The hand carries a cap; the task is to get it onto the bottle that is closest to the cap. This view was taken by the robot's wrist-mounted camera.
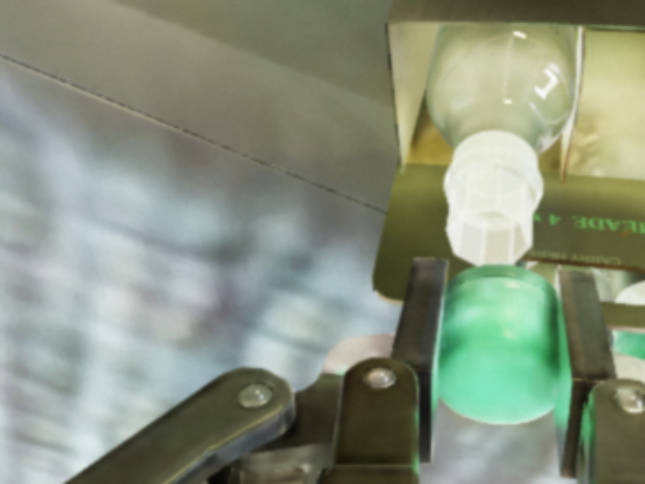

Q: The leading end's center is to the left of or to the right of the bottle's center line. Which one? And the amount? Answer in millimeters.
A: 3.4 mm right

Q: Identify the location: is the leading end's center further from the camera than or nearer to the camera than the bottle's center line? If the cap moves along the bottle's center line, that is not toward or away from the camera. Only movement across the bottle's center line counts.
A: nearer

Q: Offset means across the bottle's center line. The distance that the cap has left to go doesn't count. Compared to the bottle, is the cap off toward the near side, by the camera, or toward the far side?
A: Toward the near side, 5.6 mm.

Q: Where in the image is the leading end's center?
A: (499, 306)

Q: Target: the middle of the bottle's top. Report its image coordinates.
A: (489, 238)

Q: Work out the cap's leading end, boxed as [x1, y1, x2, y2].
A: [440, 263, 561, 346]

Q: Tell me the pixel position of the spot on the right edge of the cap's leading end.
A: (561, 311)

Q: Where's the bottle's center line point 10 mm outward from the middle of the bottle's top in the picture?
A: (487, 267)

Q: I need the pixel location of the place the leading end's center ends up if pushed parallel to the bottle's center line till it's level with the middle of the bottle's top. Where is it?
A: (504, 222)

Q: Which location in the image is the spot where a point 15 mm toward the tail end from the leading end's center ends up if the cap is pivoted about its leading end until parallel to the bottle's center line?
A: (496, 364)

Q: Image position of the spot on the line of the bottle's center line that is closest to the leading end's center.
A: (482, 322)
